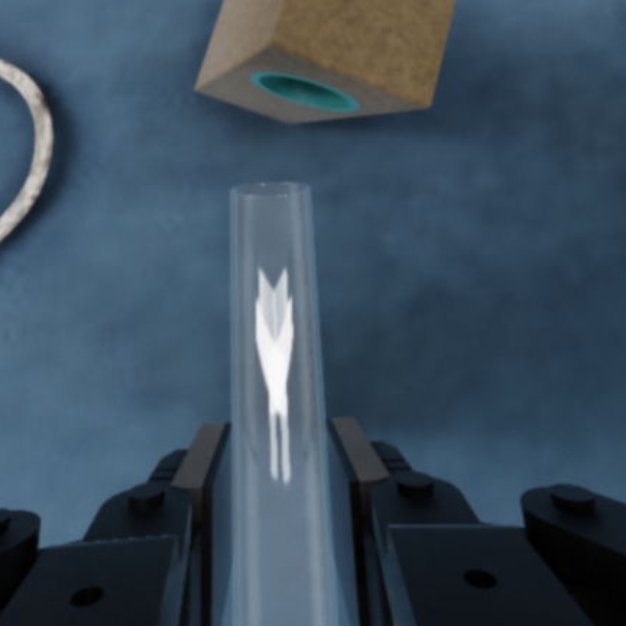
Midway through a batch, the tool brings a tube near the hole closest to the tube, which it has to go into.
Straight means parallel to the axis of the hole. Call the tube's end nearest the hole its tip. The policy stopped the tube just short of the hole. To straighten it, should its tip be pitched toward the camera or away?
Its tip should be pitched toward the camera.
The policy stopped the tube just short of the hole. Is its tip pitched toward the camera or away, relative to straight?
Its tip is pitched away from the camera.
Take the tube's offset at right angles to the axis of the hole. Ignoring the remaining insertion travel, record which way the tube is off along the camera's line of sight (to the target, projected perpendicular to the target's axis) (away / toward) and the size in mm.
Away, 13.4 mm
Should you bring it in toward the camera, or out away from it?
In toward the camera
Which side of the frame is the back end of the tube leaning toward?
Right
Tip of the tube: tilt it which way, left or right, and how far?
18° to the right
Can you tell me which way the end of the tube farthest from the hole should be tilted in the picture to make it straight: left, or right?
Left
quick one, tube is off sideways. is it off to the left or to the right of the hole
to the left
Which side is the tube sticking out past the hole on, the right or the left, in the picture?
left
